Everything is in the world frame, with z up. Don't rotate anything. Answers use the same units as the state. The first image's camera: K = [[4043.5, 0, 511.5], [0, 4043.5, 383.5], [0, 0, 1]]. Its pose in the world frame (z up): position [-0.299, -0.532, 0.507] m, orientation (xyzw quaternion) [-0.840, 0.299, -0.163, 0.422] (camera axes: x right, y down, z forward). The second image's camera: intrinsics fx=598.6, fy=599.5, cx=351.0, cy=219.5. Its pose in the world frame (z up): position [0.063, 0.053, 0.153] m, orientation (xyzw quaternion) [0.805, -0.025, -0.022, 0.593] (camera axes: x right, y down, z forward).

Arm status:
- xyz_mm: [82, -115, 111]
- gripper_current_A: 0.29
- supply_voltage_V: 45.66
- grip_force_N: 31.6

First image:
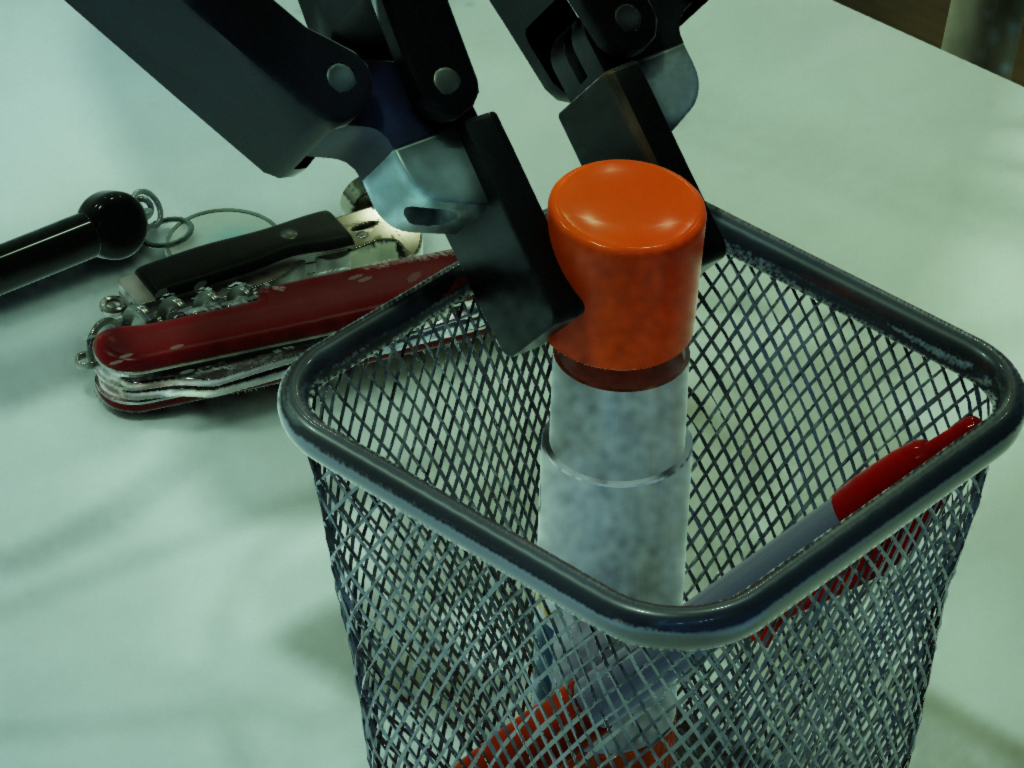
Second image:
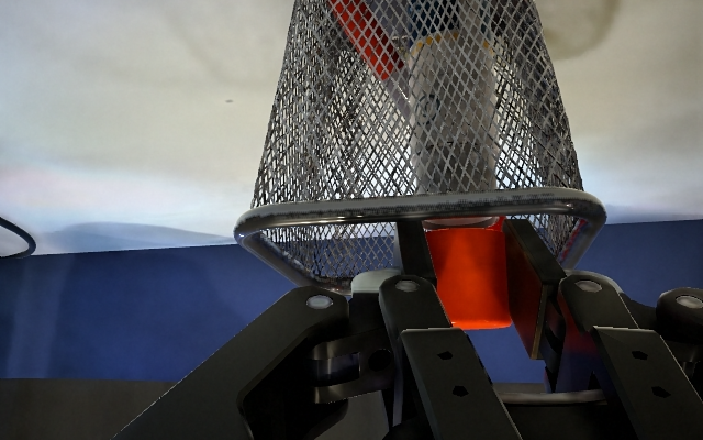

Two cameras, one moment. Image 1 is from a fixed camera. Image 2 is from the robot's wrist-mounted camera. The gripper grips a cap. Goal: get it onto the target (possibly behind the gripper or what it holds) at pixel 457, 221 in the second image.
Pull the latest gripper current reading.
0.29 A
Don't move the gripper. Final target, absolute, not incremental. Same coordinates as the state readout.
[82, -115, 111]
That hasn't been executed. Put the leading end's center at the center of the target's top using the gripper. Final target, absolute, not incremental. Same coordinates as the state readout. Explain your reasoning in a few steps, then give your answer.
Now at [82, -115, 111]
Move by [0, -2, -5]
x: 82 + 0 = 82
y: -115 - 2 = -117
z: 111 - 5 = 106
So: [82, -117, 106]
